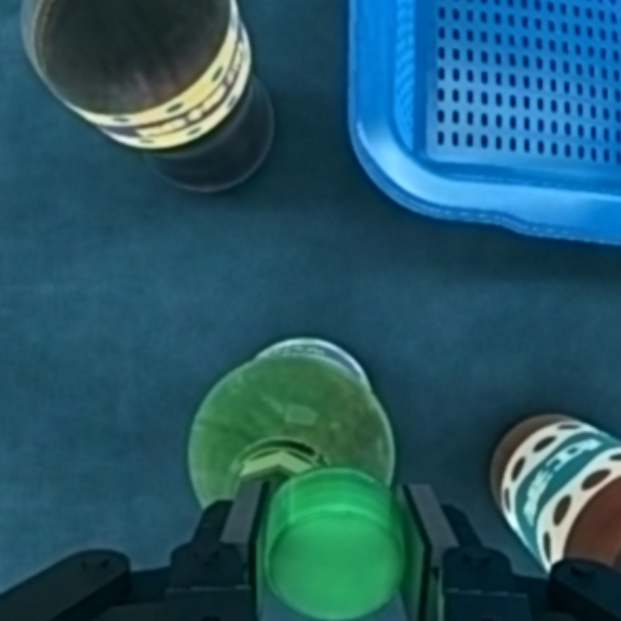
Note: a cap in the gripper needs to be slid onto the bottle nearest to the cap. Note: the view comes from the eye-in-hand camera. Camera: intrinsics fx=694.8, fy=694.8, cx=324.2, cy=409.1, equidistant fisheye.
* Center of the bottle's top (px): (275, 515)
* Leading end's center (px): (334, 523)
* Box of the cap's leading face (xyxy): [267, 463, 400, 577]
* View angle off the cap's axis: 32°
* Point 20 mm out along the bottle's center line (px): (267, 544)
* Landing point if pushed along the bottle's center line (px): (334, 516)

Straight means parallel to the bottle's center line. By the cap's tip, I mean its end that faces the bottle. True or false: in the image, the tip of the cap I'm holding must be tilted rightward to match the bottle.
True

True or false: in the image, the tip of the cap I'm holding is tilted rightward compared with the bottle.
False

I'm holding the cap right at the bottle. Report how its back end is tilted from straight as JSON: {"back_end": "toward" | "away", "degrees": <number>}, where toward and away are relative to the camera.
{"back_end": "away", "degrees": 13}

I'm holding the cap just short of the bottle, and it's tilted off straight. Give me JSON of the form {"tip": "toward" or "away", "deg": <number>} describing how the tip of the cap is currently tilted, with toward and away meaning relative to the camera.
{"tip": "toward", "deg": 13}
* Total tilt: 13°
